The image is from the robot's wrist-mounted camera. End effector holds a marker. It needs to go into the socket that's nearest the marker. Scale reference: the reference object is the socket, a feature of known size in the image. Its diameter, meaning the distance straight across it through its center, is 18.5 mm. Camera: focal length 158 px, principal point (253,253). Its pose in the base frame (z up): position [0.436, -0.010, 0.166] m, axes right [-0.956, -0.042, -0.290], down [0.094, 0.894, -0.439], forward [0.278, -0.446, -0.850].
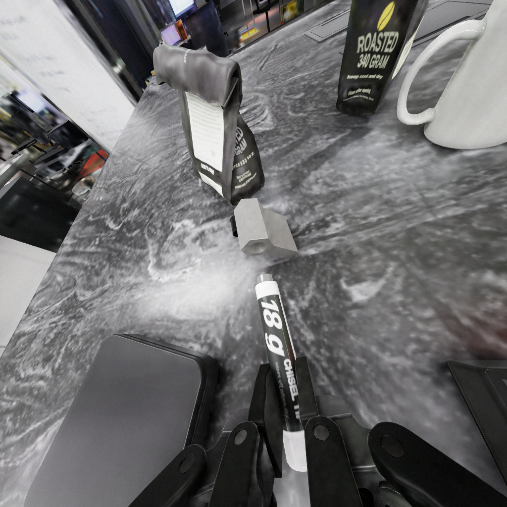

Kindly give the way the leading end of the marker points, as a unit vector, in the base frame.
[0.22, -0.98, 0.00]
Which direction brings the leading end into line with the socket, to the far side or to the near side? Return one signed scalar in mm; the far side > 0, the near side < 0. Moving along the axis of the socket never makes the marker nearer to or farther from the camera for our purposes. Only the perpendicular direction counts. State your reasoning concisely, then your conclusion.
Leading end at (263,271), socket at (257,248)
Gap along the axis ≈ 26.5 mm
Pushed straight in, it lands at (257,245)
Its miss has a component of 2.9 px to the near side
Scale that way ≈ 0.58 px/mm
Offset = 2.9 / 0.58 = 5.0 mm
So: 5.0
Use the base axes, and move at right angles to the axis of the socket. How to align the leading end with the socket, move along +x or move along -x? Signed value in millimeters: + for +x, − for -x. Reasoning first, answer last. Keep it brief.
Move right ≈ 0.0 mm, along [-0.96, -0.23, -0.16]
Move to the far side ≈ 4.9 mm, along [0.15, 0.04, -0.99]
x: 0.0 × -0.96 + 4.9 × 0.15 = 0.7 mm
So: 0.7
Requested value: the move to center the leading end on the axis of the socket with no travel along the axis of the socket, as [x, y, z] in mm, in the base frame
[0.7, 0.2, -4.9]
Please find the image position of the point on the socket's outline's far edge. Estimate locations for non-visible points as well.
(258,252)
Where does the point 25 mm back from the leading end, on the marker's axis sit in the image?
(270,302)
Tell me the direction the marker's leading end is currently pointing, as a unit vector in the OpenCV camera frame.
[-0.17, -0.85, 0.49]
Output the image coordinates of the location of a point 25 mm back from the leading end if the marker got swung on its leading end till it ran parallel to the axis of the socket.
(270,302)
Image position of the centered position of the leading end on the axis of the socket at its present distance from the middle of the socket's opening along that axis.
(263,274)
